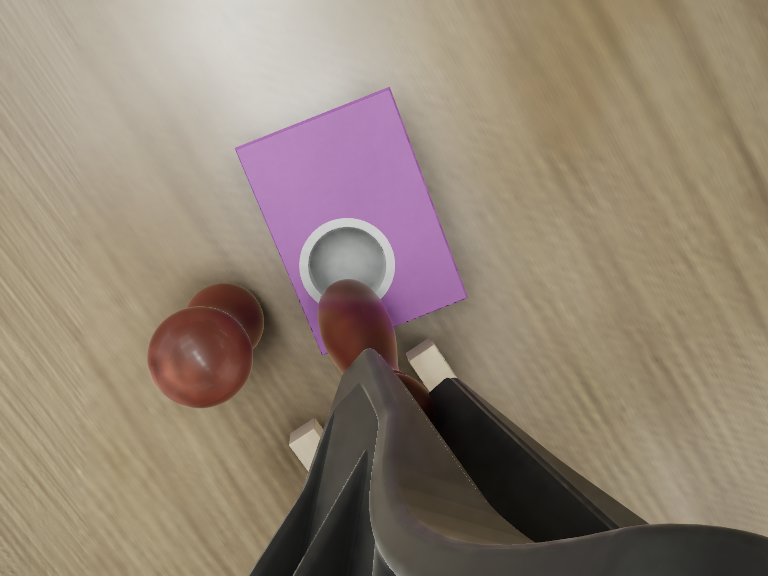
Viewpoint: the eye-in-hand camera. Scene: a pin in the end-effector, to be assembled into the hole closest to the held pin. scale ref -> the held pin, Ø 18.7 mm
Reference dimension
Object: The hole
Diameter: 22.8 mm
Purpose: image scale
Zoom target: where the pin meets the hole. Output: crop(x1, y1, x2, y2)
crop(190, 130, 470, 410)
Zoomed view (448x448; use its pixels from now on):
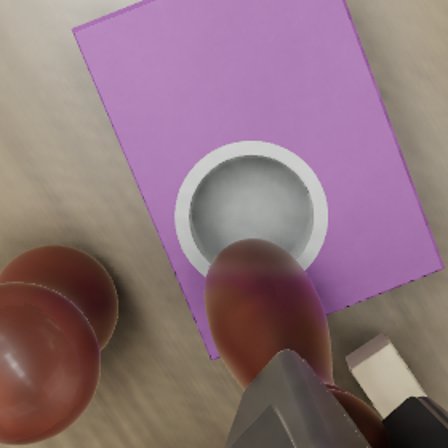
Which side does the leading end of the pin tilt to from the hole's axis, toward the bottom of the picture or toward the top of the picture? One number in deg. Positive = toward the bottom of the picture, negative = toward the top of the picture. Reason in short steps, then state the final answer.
Leading end at [251, 280]
30 mm back along its center line: [278, 349]
If it were straight, that would be at [255, 320]
The difference has a component of 30.4 px toward the bottom of the picture
At about 6.29 px/mm, that's 30.4 / 6.29 = 4.8 mm
Its back end leans asin(4.8 / 30) = 9° that way, so its leading end points toward the top of the picture
Final answer: -9
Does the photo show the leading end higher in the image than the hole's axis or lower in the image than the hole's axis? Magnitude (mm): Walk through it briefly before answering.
Leading end at [251, 280], hole at [251, 217]
Gap along the axis ≈ 4.4 mm
Pushed straight in, it lands at [250, 275]
Its miss has a component of 58.0 px toward the bottom of the picture
Scale that way ≈ 5.39 px/mm
Offset = 58.0 / 5.39 = 10.8 mm
Final answer: lower, 10.8 mm
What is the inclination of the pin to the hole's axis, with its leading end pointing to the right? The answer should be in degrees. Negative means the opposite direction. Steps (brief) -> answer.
Leading end at [251, 280]
30 mm back along its center line: [278, 349]
If it were straight, that would be at [255, 320]
The difference has a component of 23.1 px to the right
At about 6.48 px/mm, that's 23.1 / 6.48 = 3.6 mm
Its back end leans asin(3.6 / 30) = 7° that way, so its leading end points to the left
Final answer: -7
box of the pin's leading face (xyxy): [204, 236, 297, 323]
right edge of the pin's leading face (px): [297, 277]
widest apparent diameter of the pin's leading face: 93 px
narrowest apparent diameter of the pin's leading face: 86 px
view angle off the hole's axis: 9°
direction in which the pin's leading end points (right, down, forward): [-0.19, -0.33, 0.92]
